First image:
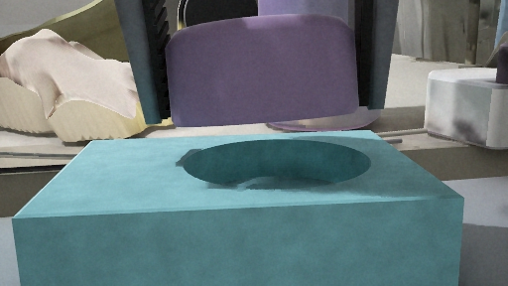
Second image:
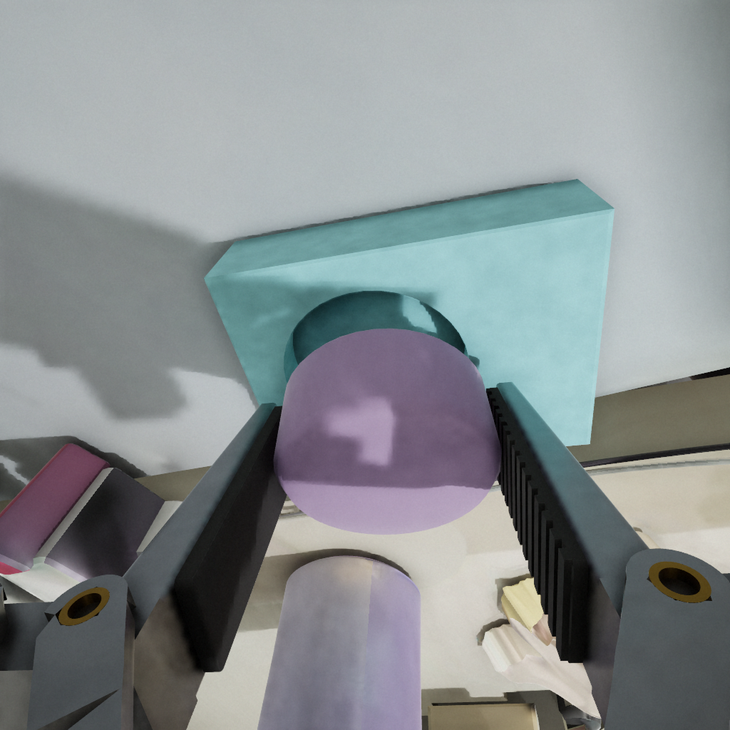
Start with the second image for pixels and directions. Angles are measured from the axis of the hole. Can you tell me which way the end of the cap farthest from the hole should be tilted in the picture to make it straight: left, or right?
Left

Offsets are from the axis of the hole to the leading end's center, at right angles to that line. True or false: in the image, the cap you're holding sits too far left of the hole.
False

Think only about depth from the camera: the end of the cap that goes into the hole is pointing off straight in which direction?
Toward the camera

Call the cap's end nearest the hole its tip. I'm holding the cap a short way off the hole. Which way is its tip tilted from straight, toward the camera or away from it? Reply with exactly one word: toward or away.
toward

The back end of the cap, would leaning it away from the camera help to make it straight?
No
